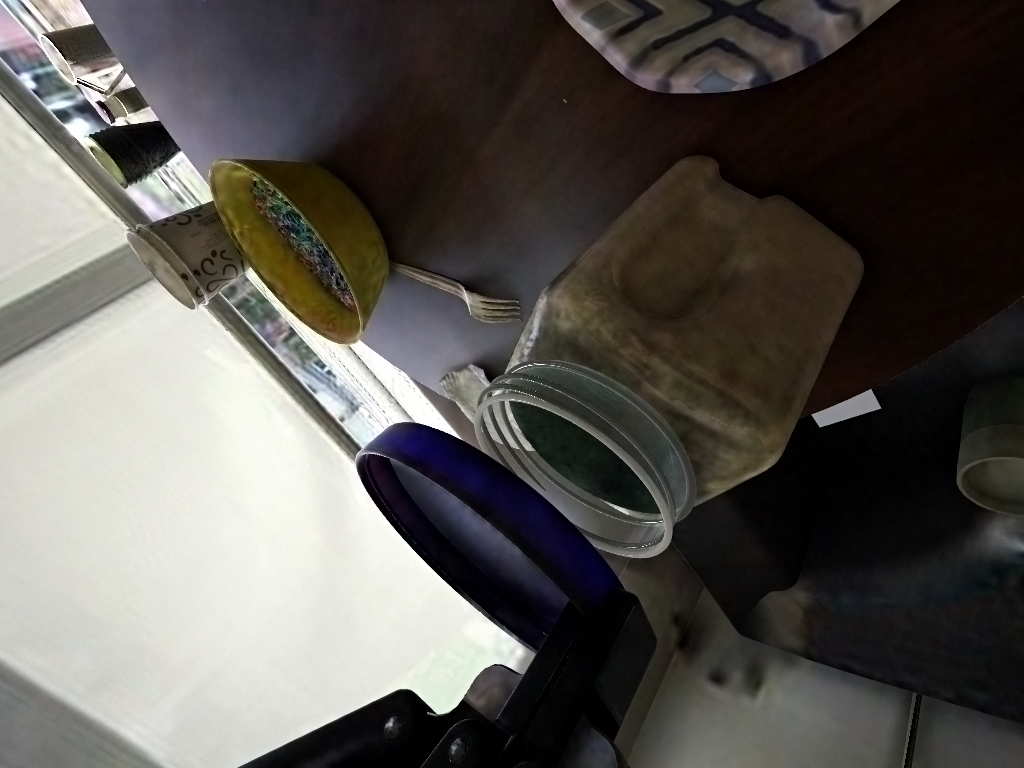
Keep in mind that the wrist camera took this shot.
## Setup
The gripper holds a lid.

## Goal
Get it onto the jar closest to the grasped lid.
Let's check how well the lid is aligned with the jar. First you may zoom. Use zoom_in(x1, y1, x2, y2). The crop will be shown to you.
zoom_in(210, 160, 740, 690)
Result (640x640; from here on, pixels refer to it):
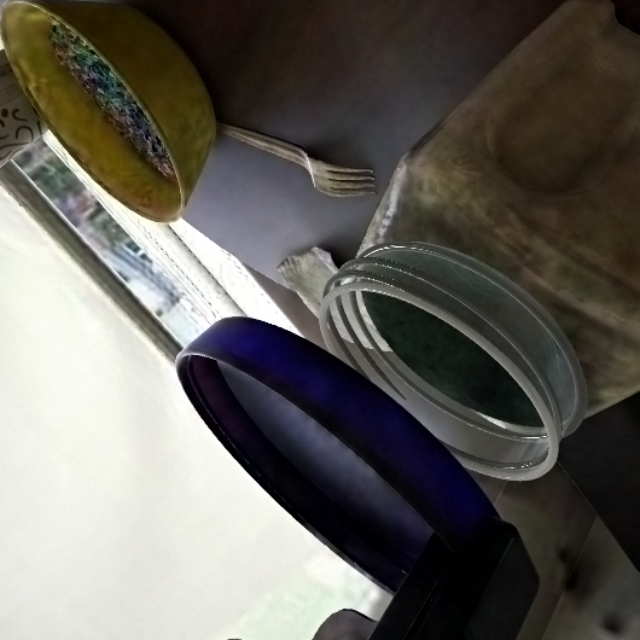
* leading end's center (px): [348, 454]
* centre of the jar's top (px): [424, 389]
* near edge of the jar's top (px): [469, 333]
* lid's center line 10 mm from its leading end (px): [325, 485]
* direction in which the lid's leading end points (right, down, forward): [0.60, -0.63, 0.50]
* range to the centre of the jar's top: 18.4 cm
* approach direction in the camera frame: [0.59, -0.64, 0.50]
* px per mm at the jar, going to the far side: 1.4
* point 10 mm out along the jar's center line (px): [406, 414]
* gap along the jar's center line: 33.2 mm
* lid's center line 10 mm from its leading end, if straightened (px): [325, 485]
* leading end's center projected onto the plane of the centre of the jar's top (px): [416, 364]
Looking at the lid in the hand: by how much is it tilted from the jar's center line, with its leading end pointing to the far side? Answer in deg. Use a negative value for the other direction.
0
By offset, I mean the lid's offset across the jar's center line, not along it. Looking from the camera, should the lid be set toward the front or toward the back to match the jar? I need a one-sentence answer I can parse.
It should be set toward the back.
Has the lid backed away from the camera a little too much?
No
